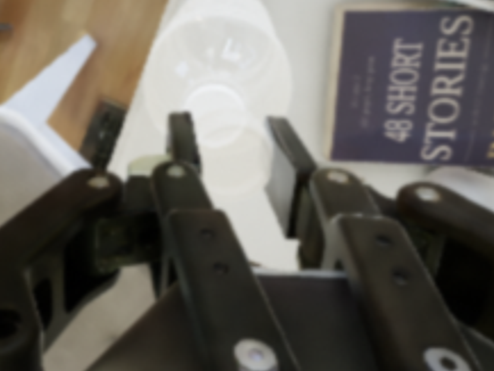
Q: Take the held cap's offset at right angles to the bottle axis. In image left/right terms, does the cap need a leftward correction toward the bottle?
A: Yes

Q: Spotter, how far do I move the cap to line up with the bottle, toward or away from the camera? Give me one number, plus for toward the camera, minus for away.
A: +4 mm

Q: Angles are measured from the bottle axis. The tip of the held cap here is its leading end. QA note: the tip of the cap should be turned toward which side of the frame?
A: Right

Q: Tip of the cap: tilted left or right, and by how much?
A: Left by 9.6°

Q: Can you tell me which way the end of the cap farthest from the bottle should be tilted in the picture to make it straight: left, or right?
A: Left
